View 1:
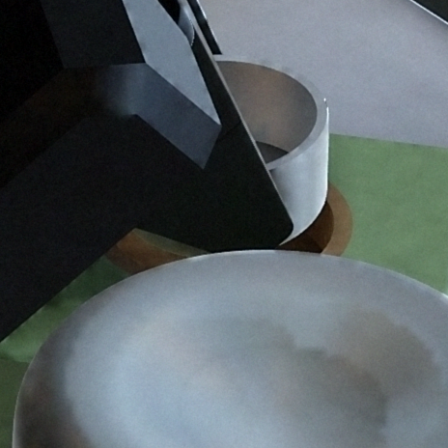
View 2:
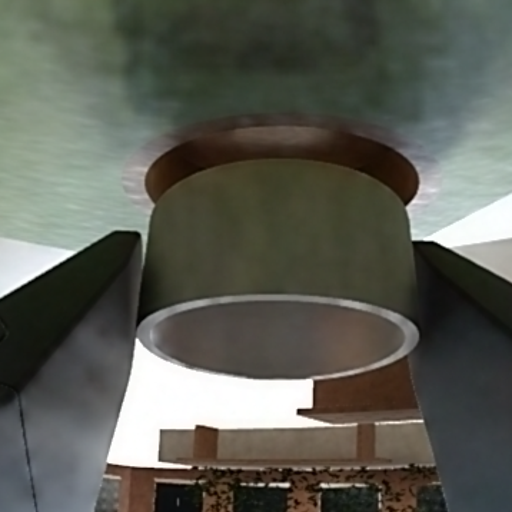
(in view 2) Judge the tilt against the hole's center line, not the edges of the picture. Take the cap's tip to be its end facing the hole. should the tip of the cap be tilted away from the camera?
no
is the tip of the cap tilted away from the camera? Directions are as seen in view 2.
yes
